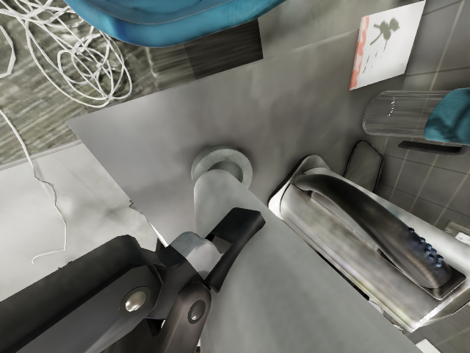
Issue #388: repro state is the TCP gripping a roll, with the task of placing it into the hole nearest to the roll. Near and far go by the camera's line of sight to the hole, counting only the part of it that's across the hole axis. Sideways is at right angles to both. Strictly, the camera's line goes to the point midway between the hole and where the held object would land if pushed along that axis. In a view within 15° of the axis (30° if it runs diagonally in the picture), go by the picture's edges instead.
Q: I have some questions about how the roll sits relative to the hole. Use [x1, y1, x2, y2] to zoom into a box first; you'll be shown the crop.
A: [80, 63, 370, 353]
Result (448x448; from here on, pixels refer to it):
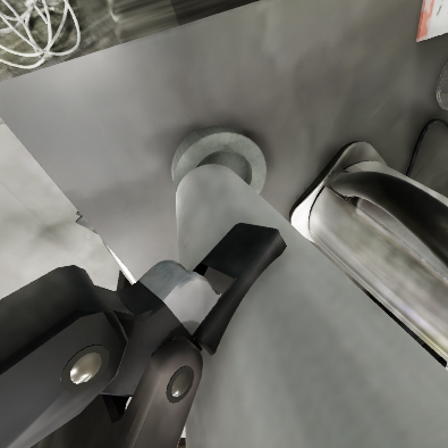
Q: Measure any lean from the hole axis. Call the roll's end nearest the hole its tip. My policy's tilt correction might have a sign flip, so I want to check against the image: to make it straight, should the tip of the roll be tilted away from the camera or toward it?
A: The tip should be tilted toward the camera.
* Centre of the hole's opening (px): (223, 179)
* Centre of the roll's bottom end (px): (211, 197)
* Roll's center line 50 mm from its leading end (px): (222, 220)
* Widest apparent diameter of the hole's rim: 62 px
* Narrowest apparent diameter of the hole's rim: 53 px
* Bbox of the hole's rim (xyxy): [192, 150, 251, 205]
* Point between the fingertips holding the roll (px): (295, 280)
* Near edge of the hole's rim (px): (210, 153)
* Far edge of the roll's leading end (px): (225, 223)
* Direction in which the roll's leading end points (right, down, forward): [-0.28, -0.25, 0.93]
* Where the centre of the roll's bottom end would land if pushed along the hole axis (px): (205, 185)
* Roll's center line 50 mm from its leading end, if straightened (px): (225, 230)
